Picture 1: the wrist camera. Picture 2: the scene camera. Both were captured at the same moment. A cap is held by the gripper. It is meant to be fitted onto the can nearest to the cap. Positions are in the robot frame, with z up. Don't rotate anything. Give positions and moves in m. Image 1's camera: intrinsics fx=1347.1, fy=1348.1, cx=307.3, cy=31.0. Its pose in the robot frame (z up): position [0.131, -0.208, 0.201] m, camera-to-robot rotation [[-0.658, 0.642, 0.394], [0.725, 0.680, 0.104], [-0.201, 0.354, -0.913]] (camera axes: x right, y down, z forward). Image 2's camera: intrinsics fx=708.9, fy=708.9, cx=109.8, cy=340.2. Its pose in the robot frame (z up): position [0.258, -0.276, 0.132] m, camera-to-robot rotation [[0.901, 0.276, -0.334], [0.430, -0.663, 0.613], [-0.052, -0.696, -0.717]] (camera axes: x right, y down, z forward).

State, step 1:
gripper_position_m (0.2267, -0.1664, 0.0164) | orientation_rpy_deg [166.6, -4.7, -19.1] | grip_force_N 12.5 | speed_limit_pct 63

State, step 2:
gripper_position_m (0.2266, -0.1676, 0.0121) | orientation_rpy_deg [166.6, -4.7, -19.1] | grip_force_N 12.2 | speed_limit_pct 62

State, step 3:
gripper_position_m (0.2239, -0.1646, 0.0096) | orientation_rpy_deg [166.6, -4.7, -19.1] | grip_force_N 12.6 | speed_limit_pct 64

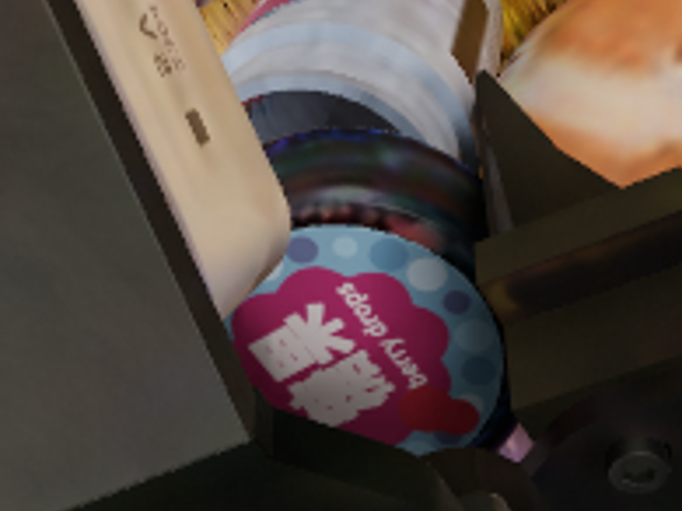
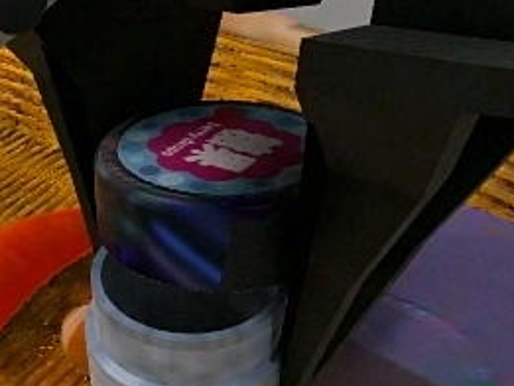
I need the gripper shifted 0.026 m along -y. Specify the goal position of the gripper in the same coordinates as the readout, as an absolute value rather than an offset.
(0.2239, -0.1906, 0.0096)
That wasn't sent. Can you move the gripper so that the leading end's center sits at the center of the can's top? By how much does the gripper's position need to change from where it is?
(-0.0019, -0.0110, -0.0046)
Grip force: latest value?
12.6 N
